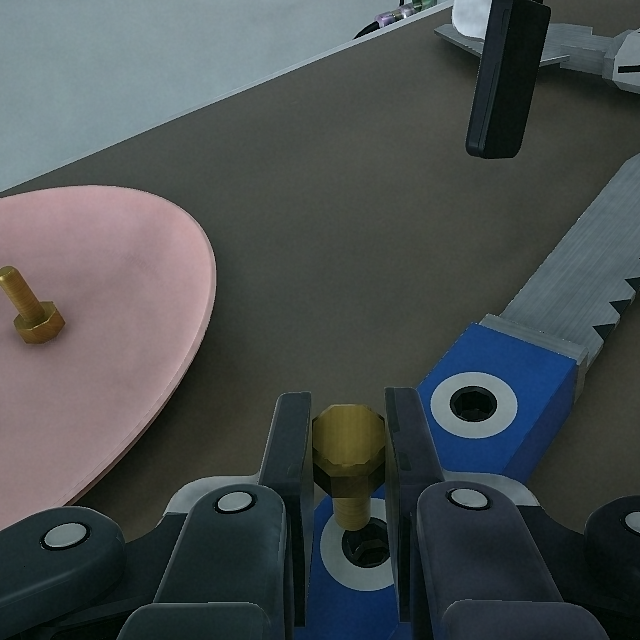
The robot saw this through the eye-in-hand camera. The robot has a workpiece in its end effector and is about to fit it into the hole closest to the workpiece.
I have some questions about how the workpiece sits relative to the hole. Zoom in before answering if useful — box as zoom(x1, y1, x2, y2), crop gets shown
zoom(270, 430, 430, 590)
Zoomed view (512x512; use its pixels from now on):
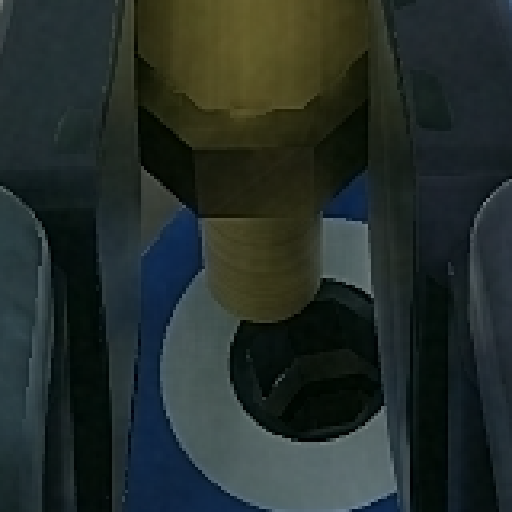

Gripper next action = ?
Swing the workpiece's back end 7.3 degrees left and 2.5 degrees away from the camera, pivoting on its leading end. Shift the workpiece 2 mm right and 5 mm towards the camera. Then slide it straight in.

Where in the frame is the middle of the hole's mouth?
(313, 357)

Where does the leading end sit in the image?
(264, 281)

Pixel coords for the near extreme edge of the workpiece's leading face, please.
(278, 332)

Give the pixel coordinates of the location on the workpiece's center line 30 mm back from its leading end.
(251, 20)

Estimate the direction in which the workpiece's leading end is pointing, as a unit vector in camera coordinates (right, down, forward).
[0.06, 0.73, 0.69]

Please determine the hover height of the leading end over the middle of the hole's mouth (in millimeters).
3 mm

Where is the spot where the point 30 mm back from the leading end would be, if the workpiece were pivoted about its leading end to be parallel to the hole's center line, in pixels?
(181, 19)

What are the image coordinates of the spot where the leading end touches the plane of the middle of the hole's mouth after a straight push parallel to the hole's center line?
(270, 301)
